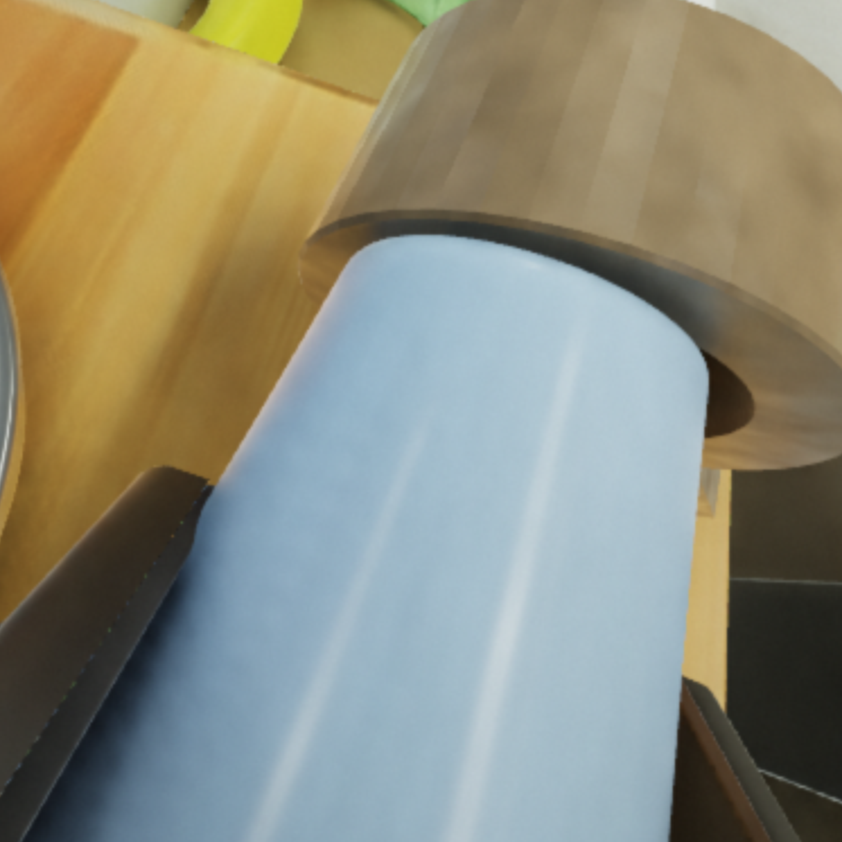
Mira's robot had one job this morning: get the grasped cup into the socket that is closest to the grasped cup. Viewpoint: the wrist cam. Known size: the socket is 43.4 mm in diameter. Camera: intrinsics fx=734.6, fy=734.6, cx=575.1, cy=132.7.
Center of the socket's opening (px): (567, 371)
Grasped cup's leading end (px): (526, 325)
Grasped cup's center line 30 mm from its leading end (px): (413, 674)
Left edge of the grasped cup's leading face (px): (352, 271)
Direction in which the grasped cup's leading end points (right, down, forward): [0.26, -0.78, 0.56]
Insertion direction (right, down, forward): [0.25, -0.78, 0.57]
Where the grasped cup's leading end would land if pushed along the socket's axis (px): (529, 316)
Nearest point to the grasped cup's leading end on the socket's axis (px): (565, 380)
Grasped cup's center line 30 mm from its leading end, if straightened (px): (416, 675)

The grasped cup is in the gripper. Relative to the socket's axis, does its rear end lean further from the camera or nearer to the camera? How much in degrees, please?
Further, 1°

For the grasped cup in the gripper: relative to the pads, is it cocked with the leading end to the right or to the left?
Left

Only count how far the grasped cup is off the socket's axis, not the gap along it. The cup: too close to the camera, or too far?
Too close

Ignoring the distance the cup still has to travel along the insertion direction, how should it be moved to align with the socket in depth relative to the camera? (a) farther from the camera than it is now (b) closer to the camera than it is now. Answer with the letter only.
a
